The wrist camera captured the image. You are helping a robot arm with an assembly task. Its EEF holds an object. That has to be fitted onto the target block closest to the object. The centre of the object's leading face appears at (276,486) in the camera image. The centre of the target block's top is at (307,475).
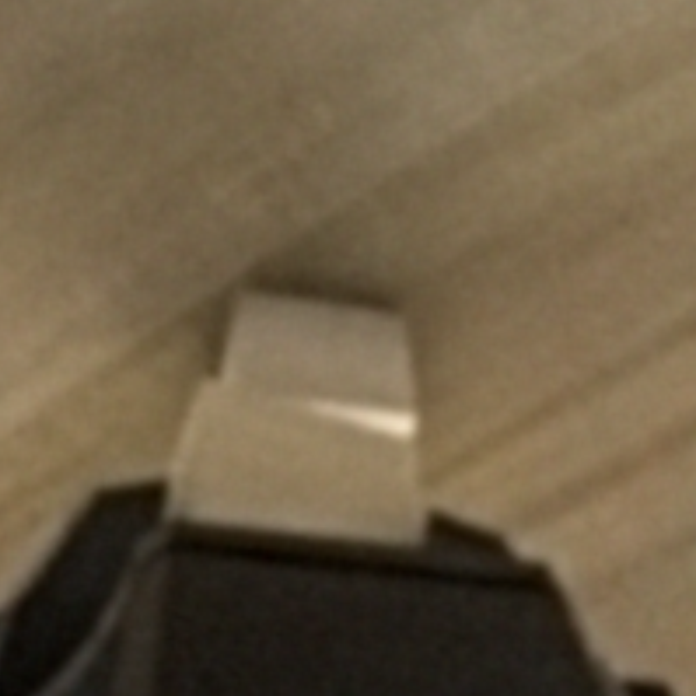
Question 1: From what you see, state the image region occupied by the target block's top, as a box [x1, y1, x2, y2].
[205, 390, 417, 550]

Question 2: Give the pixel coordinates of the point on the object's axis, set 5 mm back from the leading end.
(275,511)

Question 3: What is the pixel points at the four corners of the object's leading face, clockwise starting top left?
(204,375), (415,435), (338,582), (147,533)

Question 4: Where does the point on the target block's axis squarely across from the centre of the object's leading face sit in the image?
(307,576)

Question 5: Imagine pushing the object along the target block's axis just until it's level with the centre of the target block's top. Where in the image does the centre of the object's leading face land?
(278,386)

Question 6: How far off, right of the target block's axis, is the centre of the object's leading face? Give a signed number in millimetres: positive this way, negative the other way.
-4.4

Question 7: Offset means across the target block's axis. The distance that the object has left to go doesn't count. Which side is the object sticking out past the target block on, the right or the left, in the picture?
left

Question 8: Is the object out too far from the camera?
No

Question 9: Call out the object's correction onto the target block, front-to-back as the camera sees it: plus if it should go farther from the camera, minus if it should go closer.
+16.9 mm

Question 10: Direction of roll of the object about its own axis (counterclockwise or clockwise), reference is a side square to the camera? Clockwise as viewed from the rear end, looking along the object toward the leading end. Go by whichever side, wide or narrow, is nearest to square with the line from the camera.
Clockwise

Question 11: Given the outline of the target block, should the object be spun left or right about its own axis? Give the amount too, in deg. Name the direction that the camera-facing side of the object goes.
9° left

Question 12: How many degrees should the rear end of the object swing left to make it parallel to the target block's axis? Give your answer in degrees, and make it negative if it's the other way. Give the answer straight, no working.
-1

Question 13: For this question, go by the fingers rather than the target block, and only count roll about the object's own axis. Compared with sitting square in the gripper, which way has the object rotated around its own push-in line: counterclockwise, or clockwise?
It has rotated clockwise, by 11 degrees.

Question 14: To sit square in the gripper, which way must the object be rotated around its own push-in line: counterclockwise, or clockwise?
It must be rotated counterclockwise, by 11 degrees.
